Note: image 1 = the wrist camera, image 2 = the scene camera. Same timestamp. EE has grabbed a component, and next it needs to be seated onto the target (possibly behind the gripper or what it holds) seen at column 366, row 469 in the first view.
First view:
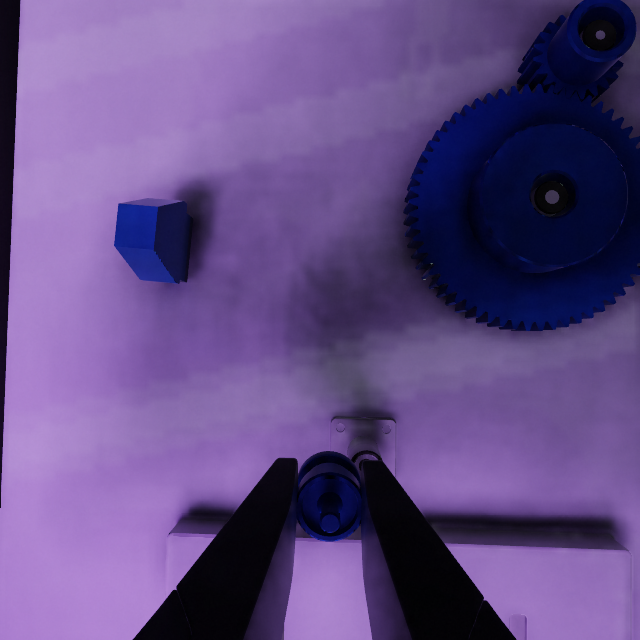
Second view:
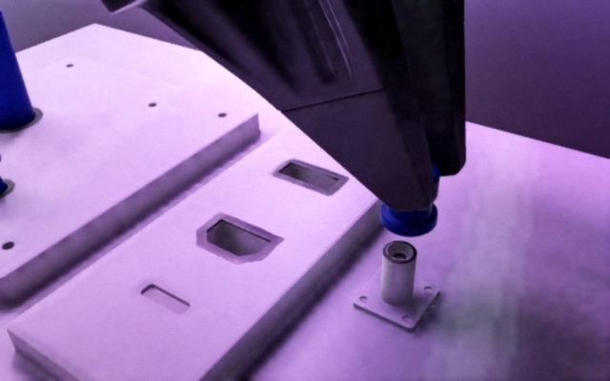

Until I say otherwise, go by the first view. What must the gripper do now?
Shift the component 0.009 m to the right and 0.001 m toward the viewer. Then slide it straight on.
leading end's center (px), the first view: x=328, y=481
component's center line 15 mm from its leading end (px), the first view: x=329, y=507
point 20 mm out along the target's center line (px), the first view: x=373, y=501
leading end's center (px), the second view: x=408, y=220
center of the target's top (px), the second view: x=399, y=250
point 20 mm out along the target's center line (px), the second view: x=405, y=183
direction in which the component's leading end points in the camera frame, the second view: [0.04, 0.80, 0.59]
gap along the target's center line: 0.003 m
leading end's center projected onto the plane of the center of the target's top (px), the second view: x=407, y=228
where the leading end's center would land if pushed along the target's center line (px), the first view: x=329, y=477
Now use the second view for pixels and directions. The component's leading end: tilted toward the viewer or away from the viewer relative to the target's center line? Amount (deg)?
2 degrees away
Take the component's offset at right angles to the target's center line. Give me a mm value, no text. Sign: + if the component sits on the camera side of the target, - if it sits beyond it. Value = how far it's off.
-9
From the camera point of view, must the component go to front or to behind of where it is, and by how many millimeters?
To front, 9 mm
